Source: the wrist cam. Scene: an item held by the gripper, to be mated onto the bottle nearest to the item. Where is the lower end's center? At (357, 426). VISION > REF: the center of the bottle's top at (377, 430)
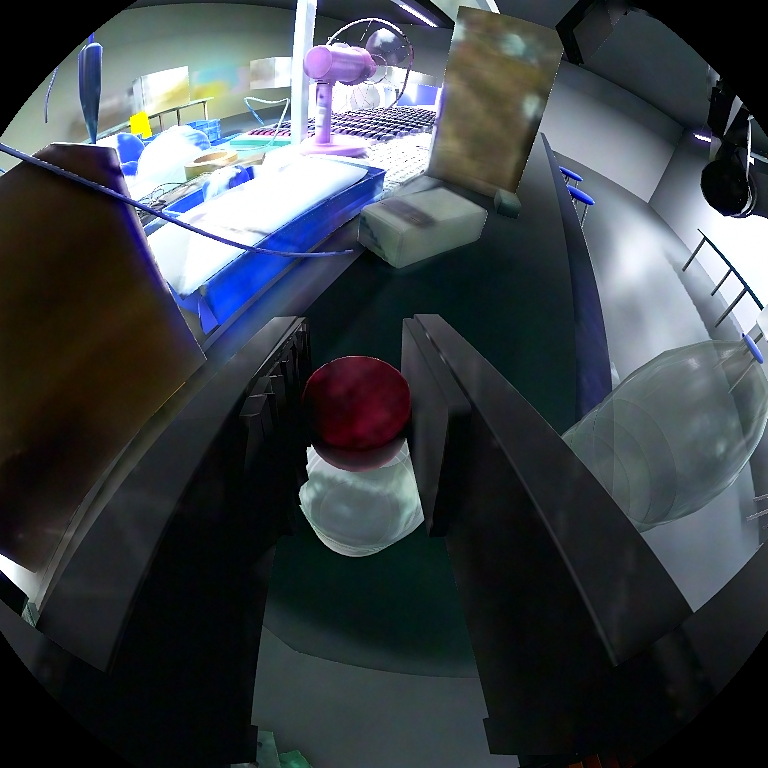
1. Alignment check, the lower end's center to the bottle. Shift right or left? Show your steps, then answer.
Lower end at (357, 426), bottle at (377, 430)
Gap along the axis ≈ 7.1 mm
Pushed straight on, it lands at (356, 437)
Its miss has a component of 19.3 px left
Scale that way ≈ 3.59 px/mm
Offset = 19.3 / 3.59 = 5.4 mm
Answer: right

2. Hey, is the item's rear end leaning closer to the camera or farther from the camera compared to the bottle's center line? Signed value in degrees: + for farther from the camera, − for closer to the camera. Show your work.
Lower end at (357, 426)
10 mm back along its center line: (356, 406)
If it were straight, that would be at (359, 407)
The difference has a component of 0.1 px farther from the camera
At about 3.78 px/mm, that's 0.1 / 3.78 = 0.0 mm
Its rear end leans asin(0.0 / 10) = 0° that way
Answer: 0

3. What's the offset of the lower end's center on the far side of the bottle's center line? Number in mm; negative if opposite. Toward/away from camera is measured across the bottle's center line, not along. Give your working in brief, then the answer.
Lower end at (357, 426), bottle at (377, 430)
Gap along the axis ≈ 7.1 mm
Pushed straight on, it lands at (356, 437)
Its miss has a component of 10.9 px closer to the camera
Scale that way ≈ 3.23 px/mm
Offset = 10.9 / 3.23 = 3.4 mm
Answer: -3.4

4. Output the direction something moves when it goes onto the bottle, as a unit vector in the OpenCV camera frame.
[-0.12, 0.56, 0.82]
